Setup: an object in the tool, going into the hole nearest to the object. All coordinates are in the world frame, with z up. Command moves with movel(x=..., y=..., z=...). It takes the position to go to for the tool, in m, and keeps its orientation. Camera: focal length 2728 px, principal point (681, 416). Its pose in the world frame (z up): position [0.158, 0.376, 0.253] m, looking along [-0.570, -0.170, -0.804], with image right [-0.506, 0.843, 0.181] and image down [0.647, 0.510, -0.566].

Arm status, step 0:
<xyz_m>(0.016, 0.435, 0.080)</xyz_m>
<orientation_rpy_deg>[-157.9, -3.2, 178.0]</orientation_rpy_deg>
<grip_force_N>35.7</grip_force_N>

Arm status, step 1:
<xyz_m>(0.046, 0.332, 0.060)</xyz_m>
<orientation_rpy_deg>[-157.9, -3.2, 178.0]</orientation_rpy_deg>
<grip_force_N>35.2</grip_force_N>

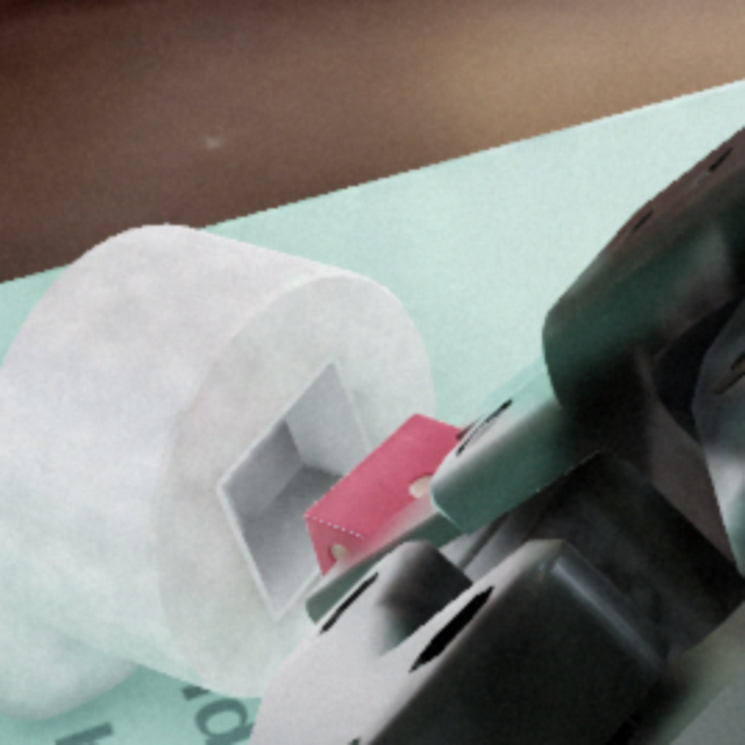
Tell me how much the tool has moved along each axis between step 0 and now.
(0.030, -0.103, -0.020)
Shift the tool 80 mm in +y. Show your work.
Now at (0.046, 0.332, 0.060)
Move by (0.000, 0.080, 0.000)
x: 0.046 + 0.000 = 0.046
y: 0.332 + 0.080 = 0.412
z: 0.060 + 0.000 = 0.060
Answer: movel(x=0.046, y=0.412, z=0.060)
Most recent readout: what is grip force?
35.2 N
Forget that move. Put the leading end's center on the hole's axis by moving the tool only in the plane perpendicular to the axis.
movel(x=0.046, y=0.331, z=0.062)
